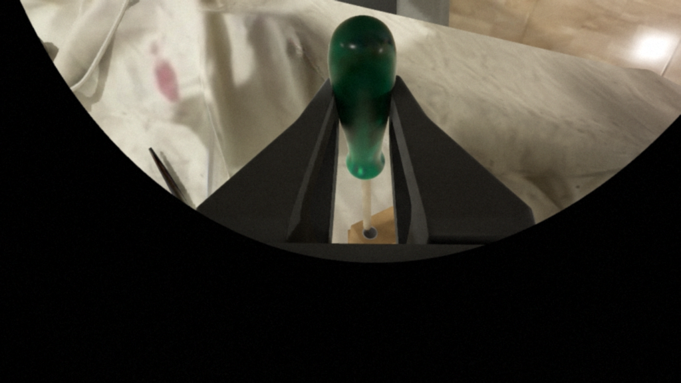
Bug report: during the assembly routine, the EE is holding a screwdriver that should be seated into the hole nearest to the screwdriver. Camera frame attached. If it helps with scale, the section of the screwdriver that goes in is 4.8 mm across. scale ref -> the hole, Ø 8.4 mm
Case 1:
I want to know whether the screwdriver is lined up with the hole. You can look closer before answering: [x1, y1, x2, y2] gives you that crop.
[330, 170, 430, 270]
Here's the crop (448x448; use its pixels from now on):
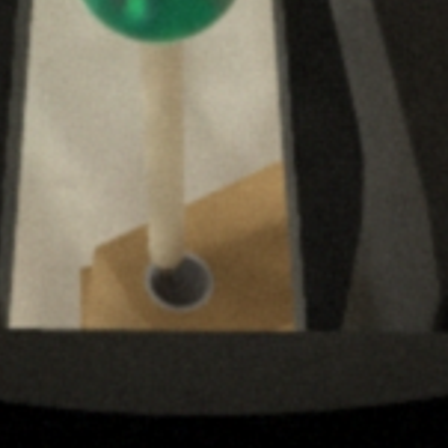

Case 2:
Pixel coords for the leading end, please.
(167, 271)

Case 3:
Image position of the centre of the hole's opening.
(179, 280)

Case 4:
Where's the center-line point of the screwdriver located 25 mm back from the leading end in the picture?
(166, 197)

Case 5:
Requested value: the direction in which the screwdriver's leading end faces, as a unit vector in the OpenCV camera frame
[0.07, 0.47, 0.88]

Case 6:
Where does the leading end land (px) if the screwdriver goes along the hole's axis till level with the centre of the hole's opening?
(166, 278)

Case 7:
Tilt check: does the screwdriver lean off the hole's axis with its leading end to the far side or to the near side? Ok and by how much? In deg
11 deg to the far side

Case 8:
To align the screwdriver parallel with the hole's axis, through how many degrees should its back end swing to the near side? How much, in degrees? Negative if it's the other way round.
-11

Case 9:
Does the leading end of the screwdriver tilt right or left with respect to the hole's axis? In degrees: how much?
4 deg right

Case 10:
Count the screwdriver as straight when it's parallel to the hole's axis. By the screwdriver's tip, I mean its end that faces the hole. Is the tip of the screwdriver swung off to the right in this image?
Yes.
